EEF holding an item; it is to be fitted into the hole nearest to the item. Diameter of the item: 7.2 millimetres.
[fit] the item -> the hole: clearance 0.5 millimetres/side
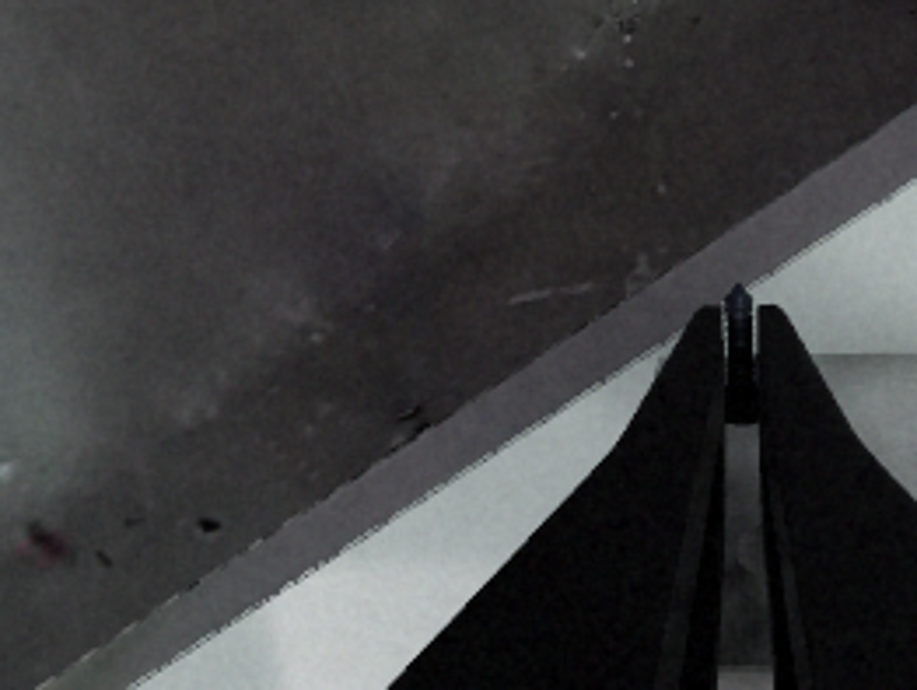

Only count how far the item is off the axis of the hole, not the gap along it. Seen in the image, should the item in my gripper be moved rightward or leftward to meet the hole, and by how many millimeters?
Rightward, 2.9 mm
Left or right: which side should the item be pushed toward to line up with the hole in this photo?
right
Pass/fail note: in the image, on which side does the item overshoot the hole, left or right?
Left
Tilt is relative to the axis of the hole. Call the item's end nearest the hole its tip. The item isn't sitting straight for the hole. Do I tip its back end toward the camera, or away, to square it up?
Away
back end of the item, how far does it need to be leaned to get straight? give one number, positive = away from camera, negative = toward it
+4°
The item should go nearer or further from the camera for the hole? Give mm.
Nearer, 3.6 mm.
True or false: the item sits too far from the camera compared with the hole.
True
